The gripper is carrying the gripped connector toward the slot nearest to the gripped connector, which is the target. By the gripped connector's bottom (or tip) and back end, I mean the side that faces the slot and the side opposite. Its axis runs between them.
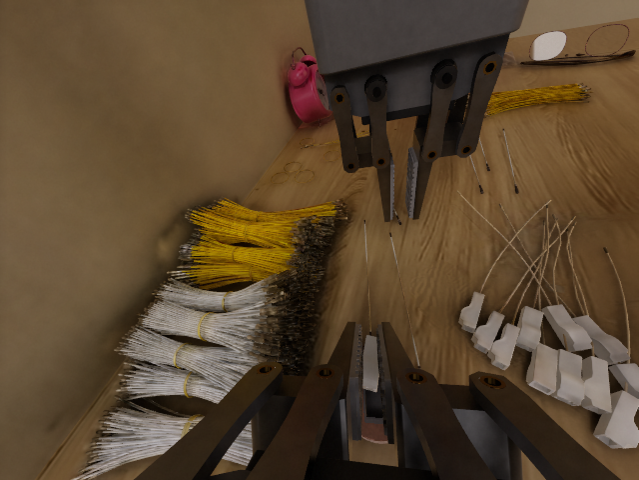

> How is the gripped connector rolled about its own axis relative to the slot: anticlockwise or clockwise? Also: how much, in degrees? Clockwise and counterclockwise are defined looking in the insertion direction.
12 degrees clockwise
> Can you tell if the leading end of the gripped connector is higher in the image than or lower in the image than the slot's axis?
Higher
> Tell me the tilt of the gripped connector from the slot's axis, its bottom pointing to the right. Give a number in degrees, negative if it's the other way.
-2
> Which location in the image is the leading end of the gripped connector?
(371, 363)
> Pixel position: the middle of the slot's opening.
(374, 387)
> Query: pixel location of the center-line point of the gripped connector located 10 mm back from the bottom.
(371, 358)
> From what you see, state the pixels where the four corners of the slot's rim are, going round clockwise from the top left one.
(364, 360), (382, 361), (386, 418), (365, 416)
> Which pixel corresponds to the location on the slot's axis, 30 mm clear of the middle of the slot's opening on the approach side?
(372, 373)
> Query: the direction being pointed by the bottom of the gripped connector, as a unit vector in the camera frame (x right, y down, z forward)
[0.18, 0.66, 0.73]
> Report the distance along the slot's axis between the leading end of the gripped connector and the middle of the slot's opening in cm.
Hard to tell from nearly end-on: about 0.20 to 1.90 cm. A side view would help.
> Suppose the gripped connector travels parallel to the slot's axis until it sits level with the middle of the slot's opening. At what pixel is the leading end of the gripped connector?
(372, 367)
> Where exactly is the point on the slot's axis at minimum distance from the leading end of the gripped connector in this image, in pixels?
(374, 384)
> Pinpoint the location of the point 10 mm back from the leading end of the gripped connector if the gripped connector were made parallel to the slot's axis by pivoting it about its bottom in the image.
(370, 358)
